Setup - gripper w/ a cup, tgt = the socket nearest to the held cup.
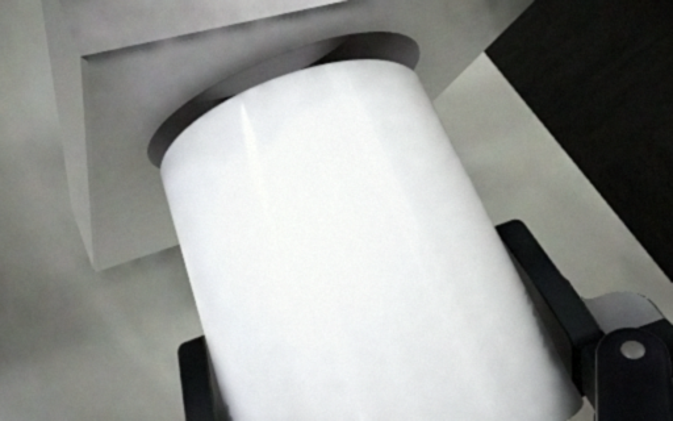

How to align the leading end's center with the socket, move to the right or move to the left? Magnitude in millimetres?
0.8 mm right
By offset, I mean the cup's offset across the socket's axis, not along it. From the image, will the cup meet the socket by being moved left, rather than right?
No
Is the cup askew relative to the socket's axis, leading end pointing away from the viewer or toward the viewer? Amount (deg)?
5 deg away
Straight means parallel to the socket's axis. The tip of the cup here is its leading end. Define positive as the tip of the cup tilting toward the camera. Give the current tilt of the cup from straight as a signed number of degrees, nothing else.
-5
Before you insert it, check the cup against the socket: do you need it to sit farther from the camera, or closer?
Farther
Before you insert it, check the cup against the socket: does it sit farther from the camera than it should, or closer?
Closer
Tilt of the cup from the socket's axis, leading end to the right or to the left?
right
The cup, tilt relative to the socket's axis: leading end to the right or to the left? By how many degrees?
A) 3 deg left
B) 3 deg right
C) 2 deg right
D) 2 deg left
C
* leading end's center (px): [293, 134]
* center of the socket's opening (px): [287, 110]
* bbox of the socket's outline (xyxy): [147, 31, 419, 172]
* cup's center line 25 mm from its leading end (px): [329, 228]
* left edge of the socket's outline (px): [154, 166]
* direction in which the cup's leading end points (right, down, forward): [-0.35, -0.90, 0.25]
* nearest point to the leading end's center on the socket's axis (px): [298, 136]
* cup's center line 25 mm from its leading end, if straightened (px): [333, 229]
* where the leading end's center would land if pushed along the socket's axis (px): [283, 108]
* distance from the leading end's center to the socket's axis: 3.0 mm
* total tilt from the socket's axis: 6 deg
